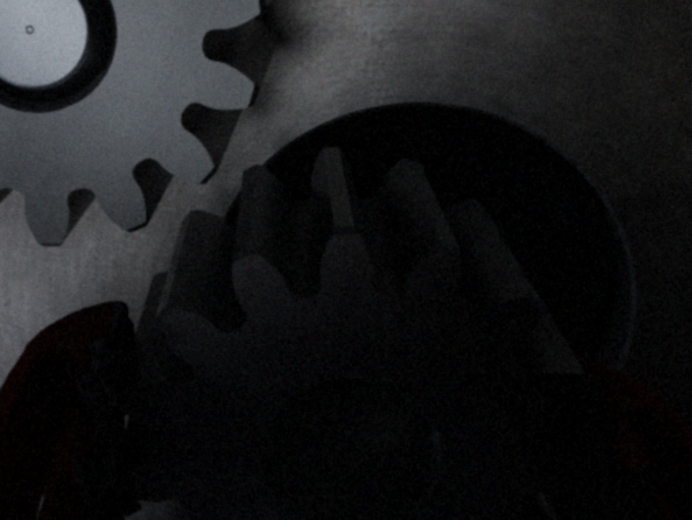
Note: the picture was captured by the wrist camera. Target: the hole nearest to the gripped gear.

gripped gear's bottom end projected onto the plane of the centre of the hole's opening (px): (337, 288)
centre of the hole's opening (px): (415, 308)
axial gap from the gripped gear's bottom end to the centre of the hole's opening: 11 mm
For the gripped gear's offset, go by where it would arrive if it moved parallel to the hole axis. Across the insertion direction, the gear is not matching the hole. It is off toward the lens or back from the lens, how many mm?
Toward the lens, 3 mm.
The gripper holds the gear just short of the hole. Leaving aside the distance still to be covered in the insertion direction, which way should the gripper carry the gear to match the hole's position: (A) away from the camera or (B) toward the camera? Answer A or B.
A
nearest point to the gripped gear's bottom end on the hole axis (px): (421, 351)
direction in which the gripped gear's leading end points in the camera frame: [0.05, -0.25, 0.97]
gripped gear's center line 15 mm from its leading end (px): (344, 398)
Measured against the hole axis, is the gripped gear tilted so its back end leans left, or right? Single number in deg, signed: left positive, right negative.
-4
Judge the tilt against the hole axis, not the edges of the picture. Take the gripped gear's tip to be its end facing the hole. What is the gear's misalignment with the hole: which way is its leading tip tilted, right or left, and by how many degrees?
Left, 4 degrees
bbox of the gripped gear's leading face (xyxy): [148, 146, 528, 495]
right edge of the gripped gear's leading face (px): (530, 318)
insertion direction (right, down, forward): [0.11, -0.26, 0.96]
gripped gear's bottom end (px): (336, 329)
